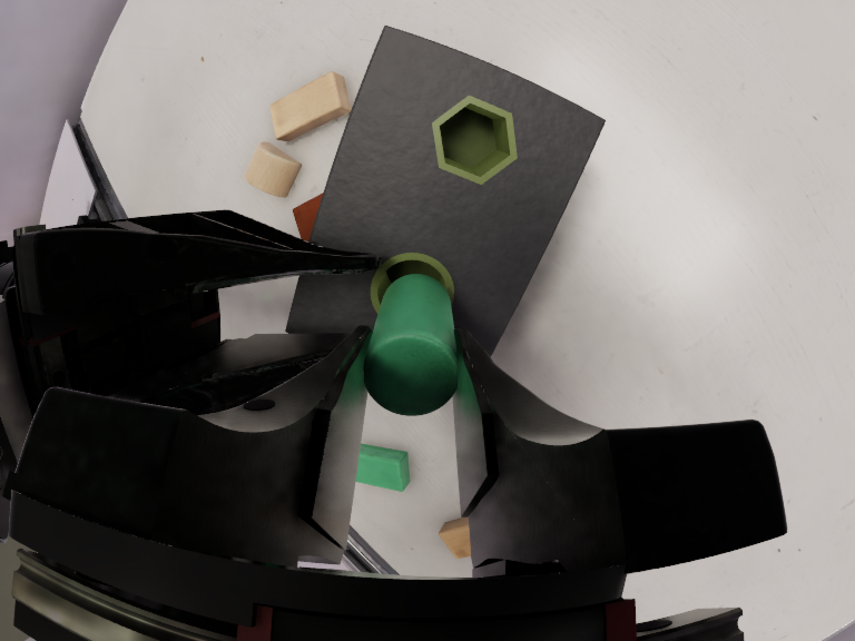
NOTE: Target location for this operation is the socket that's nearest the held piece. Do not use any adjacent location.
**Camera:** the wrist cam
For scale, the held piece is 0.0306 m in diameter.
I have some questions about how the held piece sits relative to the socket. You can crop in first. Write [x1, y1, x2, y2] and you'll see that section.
[340, 240, 560, 460]
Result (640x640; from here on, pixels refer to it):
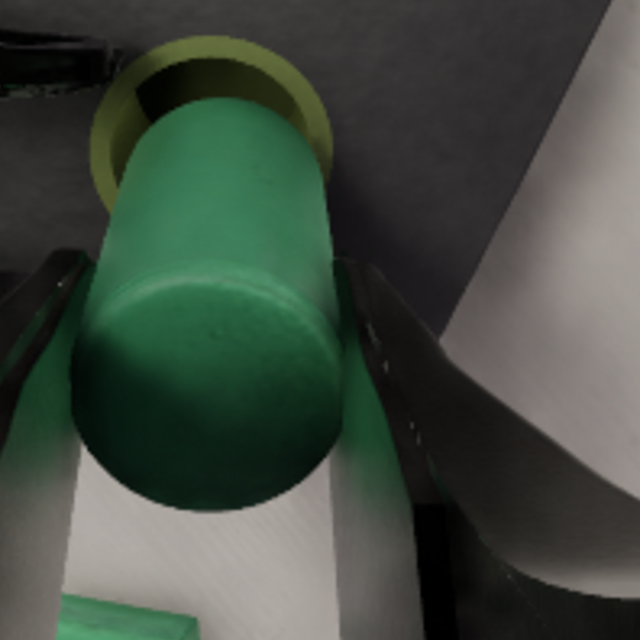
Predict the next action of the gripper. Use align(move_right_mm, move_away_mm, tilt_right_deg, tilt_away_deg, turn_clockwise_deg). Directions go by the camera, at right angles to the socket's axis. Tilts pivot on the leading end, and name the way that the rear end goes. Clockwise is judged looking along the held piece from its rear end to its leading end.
align(-2.3, -3.7, 0, 4, 0)
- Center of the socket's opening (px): [210, 154]
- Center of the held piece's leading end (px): [222, 192]
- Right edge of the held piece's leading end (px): [323, 200]
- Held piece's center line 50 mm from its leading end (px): [211, 347]
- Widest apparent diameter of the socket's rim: 201 px
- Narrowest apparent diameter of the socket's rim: 188 px
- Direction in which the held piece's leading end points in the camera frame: [0.00, -0.38, 0.92]
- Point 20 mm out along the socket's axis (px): [205, 211]
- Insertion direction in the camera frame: [0.00, -0.45, 0.89]
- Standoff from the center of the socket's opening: 5.4 mm
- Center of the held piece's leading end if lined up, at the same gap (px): [209, 168]
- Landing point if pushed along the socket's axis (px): [223, 177]
